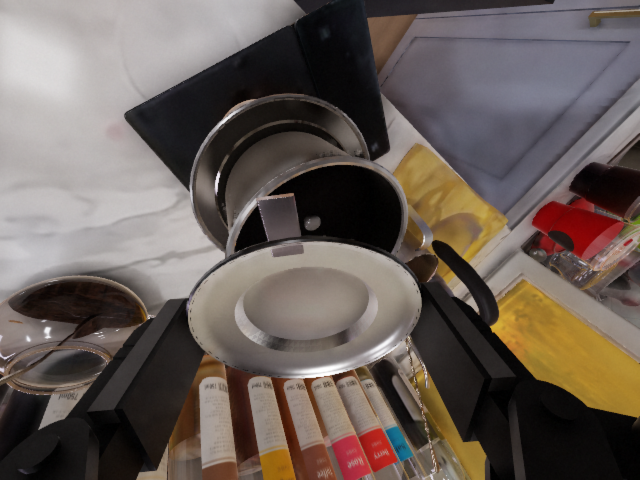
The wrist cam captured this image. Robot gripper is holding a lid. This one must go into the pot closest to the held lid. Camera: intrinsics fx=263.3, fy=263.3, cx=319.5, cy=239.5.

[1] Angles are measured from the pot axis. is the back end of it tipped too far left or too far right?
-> left
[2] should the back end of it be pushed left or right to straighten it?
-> right
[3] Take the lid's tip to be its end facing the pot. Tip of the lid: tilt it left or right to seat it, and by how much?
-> Left by 17°
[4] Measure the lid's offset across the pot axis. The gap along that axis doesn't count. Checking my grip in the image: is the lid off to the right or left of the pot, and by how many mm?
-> Left, 15.1 mm
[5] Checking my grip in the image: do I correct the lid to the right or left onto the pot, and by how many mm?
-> Right, 15.1 mm
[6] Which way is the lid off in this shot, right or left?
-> It's off to the left.
